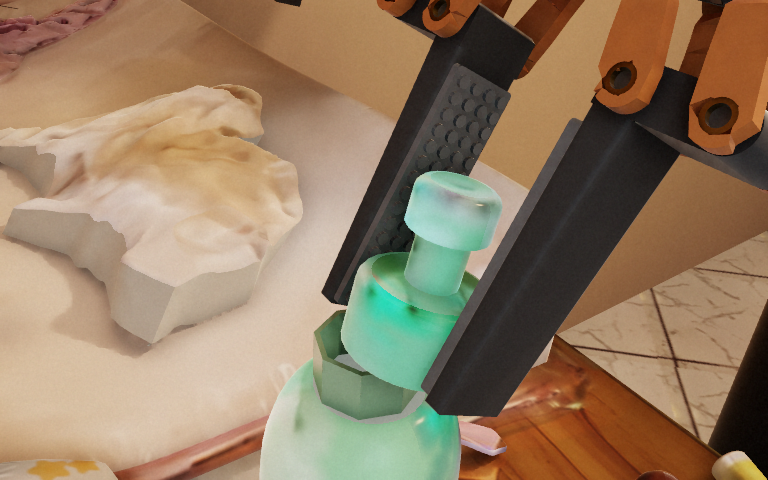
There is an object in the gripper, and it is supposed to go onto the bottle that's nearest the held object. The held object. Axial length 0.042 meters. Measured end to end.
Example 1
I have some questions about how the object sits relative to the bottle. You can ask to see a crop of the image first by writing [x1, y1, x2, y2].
[150, 30, 600, 480]
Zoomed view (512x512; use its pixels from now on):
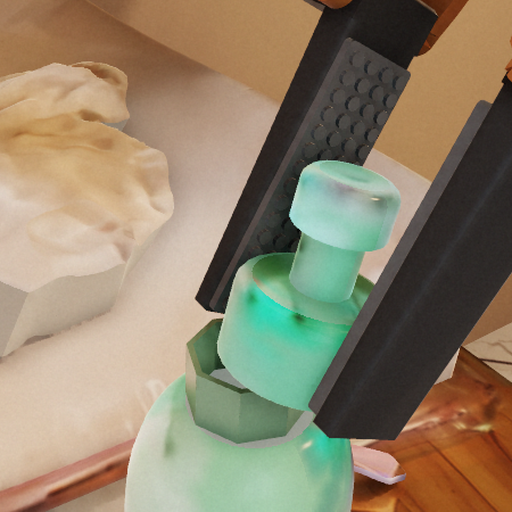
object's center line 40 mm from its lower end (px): (351, 186)
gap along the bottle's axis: 0.006 m
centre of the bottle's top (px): (249, 351)
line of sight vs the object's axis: 59°
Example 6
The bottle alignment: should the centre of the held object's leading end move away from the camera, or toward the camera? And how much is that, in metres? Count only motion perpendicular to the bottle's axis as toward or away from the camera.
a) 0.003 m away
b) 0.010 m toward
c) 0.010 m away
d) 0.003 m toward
c
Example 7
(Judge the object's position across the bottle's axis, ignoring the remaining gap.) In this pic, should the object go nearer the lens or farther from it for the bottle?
Farther
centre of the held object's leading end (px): (295, 362)
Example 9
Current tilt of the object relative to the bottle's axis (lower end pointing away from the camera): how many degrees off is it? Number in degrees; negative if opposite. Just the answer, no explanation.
-8
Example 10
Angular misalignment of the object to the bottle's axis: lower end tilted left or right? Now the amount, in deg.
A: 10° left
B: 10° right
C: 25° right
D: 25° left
A
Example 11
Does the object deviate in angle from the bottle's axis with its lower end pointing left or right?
left
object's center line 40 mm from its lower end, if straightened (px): (313, 191)
